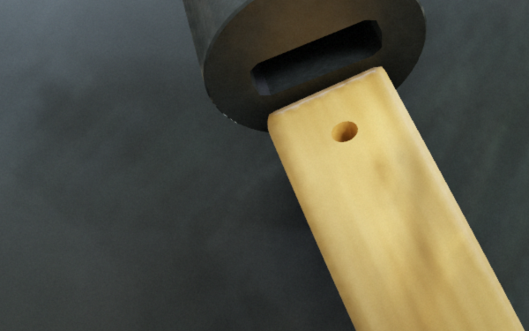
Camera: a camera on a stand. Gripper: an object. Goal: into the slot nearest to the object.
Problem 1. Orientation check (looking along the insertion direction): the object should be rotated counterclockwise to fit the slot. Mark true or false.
True
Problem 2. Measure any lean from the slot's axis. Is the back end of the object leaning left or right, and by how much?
Right, 4°
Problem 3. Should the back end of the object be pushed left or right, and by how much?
Left, 4°
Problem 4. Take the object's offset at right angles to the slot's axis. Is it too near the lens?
No
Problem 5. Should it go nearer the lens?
Yes
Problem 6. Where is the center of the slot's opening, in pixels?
[316, 59]
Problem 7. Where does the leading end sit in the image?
[324, 98]
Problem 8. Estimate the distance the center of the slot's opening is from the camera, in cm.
18.5 cm
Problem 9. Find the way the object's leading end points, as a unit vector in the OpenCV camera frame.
[-0.26, -0.68, 0.69]
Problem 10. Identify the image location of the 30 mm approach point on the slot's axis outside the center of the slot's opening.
[362, 176]
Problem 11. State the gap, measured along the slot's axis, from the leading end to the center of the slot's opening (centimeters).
0.32 cm
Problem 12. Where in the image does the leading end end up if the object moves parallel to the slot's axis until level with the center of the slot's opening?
[320, 87]
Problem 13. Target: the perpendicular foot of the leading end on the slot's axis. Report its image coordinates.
[321, 70]
